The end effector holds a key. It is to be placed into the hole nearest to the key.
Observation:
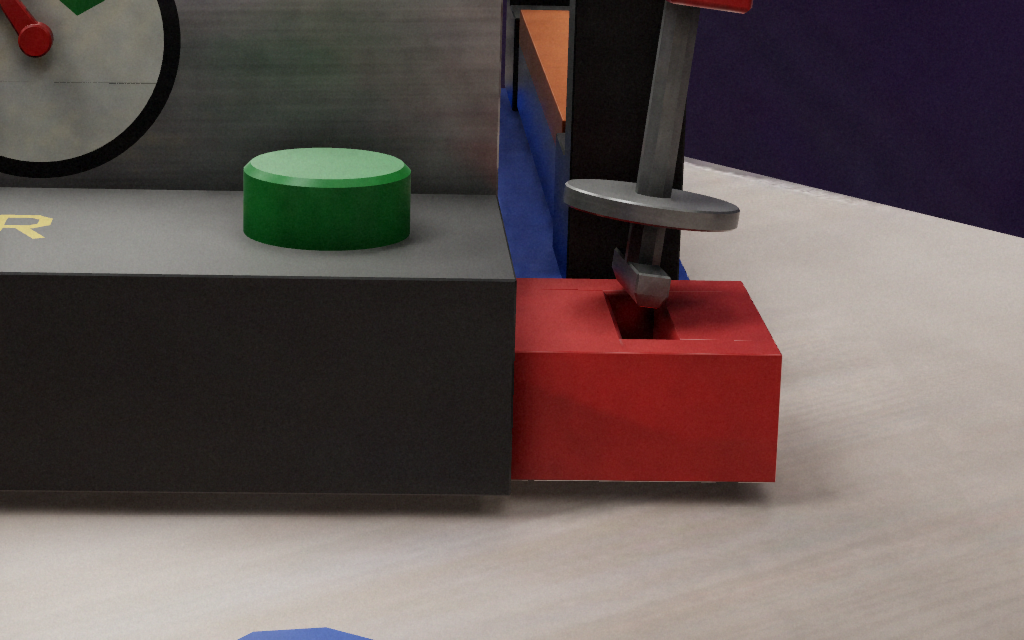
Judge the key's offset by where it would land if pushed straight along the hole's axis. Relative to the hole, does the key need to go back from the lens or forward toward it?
Forward toward the lens, 3.3 mm.

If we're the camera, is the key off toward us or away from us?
away from us

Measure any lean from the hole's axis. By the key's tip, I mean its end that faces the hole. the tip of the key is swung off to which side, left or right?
left

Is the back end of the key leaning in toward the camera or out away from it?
away

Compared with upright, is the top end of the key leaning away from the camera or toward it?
away
